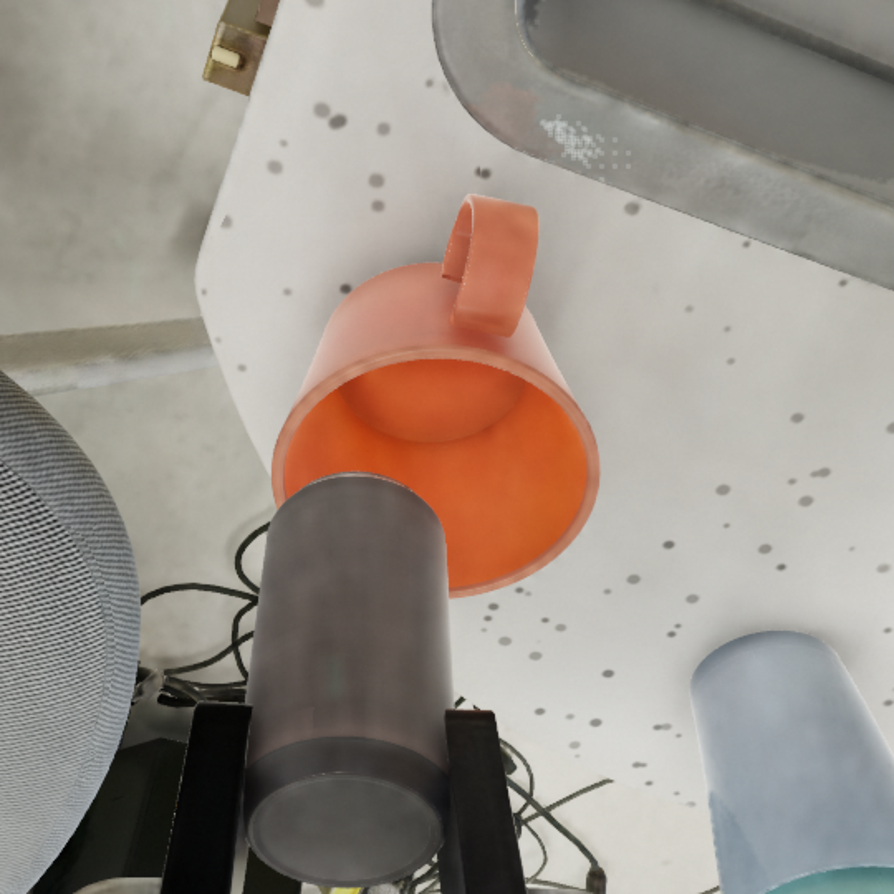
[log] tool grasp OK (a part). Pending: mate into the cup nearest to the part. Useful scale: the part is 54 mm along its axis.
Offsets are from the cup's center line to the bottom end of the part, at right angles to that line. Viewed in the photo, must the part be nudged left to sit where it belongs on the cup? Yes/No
No
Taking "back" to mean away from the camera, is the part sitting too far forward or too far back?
too far forward
